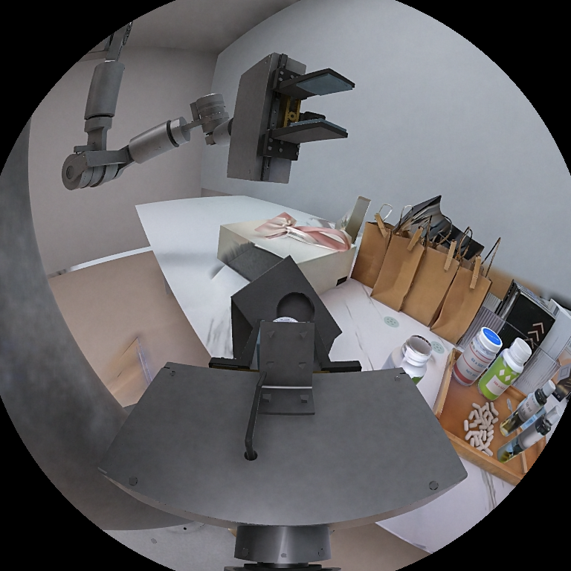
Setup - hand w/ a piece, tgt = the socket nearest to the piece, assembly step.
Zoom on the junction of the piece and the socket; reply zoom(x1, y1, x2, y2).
zoom(200, 250, 360, 410)
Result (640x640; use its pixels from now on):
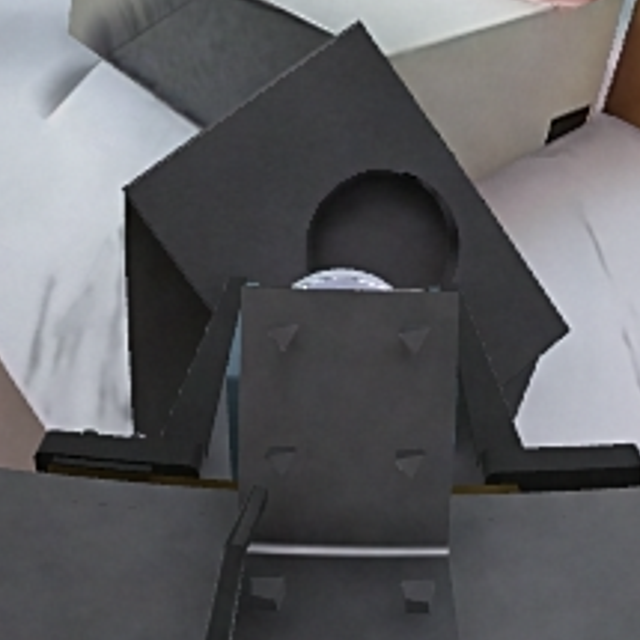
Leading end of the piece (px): x=340, y=345
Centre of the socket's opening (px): x=384, y=248
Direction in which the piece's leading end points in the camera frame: [-0.01, 0.00, 1.00]
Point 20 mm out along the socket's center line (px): x=405, y=257
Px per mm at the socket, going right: 3.8

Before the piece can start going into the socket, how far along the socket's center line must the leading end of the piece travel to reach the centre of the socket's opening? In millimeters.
Hard to tell at this size: probably 0 to 18 mm. A closer look would help.
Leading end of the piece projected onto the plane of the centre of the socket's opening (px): x=335, y=339
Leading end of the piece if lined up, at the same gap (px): x=391, y=251

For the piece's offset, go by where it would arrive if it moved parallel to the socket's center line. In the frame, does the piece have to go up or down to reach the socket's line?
It has to go up in the frame.

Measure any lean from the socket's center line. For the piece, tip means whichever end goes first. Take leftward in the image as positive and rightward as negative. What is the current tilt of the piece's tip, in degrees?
-11°

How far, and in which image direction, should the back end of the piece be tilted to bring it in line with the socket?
11° to the right
